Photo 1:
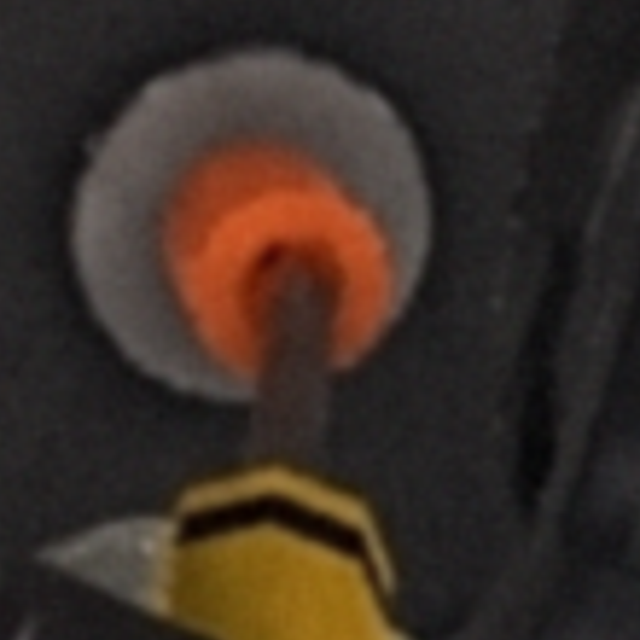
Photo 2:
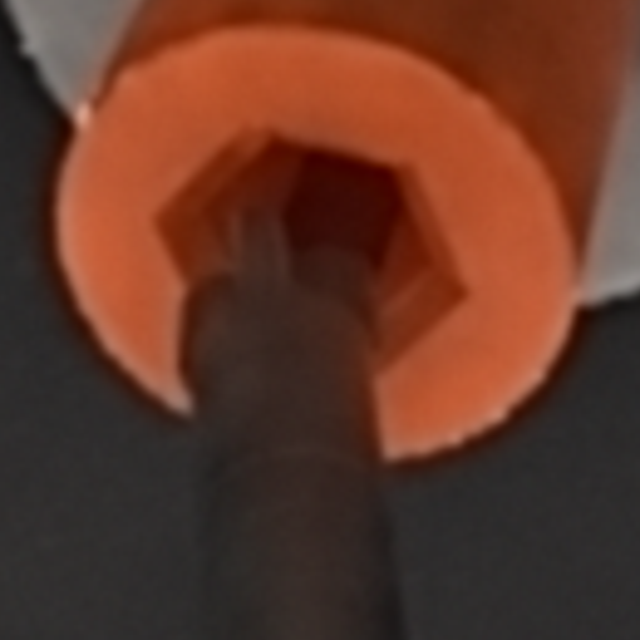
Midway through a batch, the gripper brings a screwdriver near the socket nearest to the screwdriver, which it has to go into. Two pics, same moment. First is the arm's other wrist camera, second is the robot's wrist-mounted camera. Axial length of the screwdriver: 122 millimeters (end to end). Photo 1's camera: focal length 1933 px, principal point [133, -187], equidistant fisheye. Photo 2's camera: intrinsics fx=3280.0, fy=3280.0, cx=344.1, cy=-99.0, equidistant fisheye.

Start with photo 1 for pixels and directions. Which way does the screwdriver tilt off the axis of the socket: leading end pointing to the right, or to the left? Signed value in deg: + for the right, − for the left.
13

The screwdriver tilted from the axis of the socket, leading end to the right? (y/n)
yes

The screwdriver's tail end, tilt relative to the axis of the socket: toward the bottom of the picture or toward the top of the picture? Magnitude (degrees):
11 degrees down

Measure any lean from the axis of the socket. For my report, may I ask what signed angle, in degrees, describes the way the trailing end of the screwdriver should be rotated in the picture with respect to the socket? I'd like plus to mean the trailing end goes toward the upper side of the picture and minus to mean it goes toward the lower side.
+11°

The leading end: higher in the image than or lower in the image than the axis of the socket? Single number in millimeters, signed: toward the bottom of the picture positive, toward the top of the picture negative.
-0.2

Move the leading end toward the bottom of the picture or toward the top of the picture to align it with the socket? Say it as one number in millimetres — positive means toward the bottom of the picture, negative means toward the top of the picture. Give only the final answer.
0.2

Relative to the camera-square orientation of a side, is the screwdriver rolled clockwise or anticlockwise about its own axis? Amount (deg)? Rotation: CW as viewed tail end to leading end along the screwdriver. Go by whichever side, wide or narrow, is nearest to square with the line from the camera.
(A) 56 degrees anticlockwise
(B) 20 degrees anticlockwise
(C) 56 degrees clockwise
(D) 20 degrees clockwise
D
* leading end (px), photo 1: [304, 289]
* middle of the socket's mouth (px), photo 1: [291, 287]
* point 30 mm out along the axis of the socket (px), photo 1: [335, 353]
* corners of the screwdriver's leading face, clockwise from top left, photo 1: [292, 256], [342, 278], [317, 322], [268, 299]
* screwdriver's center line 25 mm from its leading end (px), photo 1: [293, 380]
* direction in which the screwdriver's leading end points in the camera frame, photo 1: [0.14, -0.23, 0.96]
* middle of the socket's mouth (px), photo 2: [310, 256]
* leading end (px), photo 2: [273, 274]
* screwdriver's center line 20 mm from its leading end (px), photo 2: [288, 466]
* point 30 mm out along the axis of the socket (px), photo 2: [169, 636]
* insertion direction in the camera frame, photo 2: [0.20, -0.49, 0.85]
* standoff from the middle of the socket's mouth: 1.9 mm
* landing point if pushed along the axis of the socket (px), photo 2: [281, 253]
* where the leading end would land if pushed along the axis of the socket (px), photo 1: [302, 285]

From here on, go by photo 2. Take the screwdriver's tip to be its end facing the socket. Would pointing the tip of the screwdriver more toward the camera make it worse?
No

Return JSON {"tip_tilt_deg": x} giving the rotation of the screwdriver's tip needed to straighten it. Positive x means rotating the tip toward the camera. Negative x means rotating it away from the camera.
{"tip_tilt_deg": 14}
